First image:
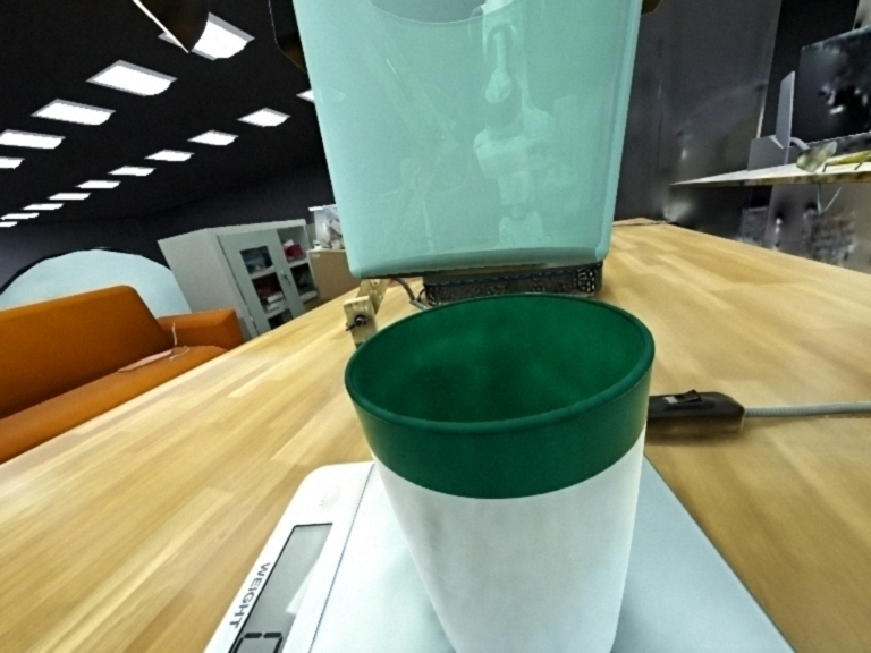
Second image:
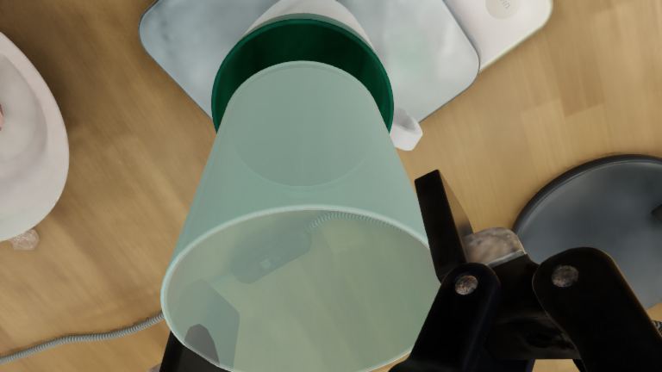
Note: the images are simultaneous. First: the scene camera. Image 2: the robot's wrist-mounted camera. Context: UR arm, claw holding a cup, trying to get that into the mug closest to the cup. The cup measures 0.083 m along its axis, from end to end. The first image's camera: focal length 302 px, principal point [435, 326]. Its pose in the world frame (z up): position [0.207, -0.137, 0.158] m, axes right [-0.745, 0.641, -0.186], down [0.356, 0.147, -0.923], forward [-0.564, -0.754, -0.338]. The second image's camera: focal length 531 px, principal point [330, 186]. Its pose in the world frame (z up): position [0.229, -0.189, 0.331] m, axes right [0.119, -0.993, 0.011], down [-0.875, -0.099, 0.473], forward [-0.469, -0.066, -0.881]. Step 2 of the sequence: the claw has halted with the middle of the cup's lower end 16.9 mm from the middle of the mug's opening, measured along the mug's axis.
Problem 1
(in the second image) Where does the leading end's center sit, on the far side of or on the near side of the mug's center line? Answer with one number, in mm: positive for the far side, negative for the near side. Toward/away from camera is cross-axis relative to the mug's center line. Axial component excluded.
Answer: -0.2
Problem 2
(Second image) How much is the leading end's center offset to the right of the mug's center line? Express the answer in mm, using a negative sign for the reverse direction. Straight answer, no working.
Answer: 0.5
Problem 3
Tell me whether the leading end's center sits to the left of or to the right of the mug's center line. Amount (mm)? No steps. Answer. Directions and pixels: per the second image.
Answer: 0.5 mm right
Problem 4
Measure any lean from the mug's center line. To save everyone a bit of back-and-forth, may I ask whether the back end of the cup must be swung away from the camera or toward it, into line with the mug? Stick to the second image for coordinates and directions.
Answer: Toward
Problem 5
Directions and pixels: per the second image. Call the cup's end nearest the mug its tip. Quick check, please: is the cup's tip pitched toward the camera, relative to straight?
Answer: Yes
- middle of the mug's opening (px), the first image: [483, 334]
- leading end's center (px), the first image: [472, 272]
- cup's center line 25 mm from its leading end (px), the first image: [467, 165]
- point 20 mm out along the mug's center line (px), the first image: [472, 259]
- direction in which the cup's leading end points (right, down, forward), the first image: [0.06, 0.99, 0.14]
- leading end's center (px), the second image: [302, 128]
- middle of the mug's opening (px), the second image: [302, 113]
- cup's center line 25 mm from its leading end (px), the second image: [304, 170]
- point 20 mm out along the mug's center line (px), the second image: [300, 131]
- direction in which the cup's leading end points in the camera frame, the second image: [-0.06, -0.67, 0.74]
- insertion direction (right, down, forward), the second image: [-0.01, -0.47, 0.88]
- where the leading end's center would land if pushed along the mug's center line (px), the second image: [304, 112]
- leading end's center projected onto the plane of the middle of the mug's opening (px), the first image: [481, 334]
